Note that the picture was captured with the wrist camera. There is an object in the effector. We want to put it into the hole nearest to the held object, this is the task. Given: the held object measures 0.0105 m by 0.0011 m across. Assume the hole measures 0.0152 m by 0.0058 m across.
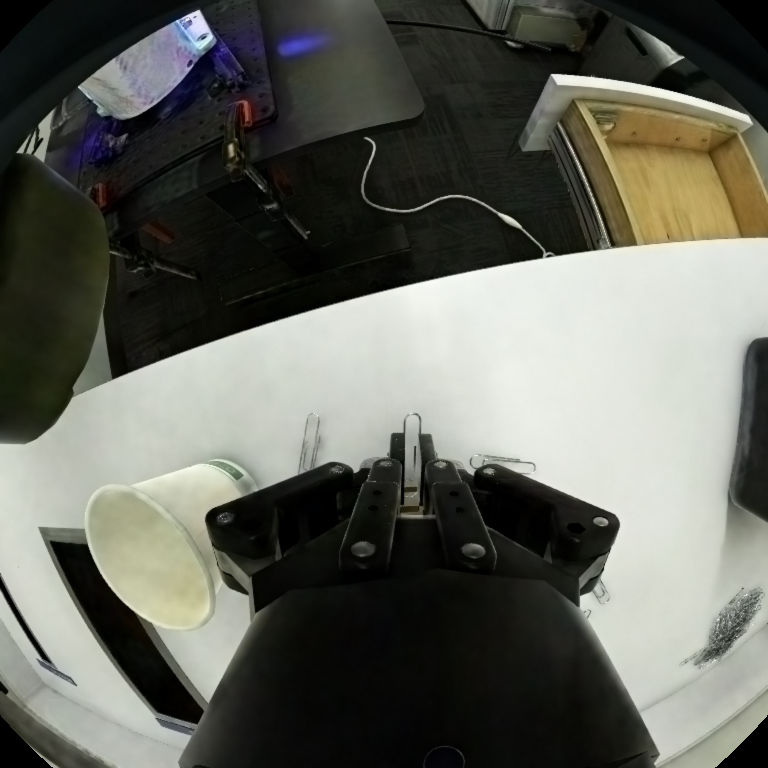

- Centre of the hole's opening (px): [405, 509]
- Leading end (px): [409, 498]
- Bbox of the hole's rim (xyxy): [392, 505, 419, 513]
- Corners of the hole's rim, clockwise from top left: [392, 506], [419, 505], [419, 511], [392, 513]
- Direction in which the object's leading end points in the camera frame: [0.00, 0.98, 0.21]
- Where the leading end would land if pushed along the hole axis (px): [410, 508]
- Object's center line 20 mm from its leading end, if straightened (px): [407, 467]
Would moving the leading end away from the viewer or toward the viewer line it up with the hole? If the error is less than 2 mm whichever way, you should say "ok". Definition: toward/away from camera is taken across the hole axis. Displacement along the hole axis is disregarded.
ok
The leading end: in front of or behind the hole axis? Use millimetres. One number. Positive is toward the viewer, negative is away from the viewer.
-0.5
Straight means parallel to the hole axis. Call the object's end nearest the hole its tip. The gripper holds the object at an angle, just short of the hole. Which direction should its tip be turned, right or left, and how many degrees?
Right, 4 degrees
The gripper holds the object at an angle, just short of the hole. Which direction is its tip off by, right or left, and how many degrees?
Left, 4 degrees
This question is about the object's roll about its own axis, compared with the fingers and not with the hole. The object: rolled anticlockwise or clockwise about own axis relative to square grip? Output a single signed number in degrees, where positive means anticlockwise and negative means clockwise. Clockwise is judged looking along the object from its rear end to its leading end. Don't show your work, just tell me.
11
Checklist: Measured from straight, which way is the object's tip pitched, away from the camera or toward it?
The tip is pitched 6° toward the camera.
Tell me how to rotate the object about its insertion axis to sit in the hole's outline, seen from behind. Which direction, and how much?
Clockwise, 10 degrees
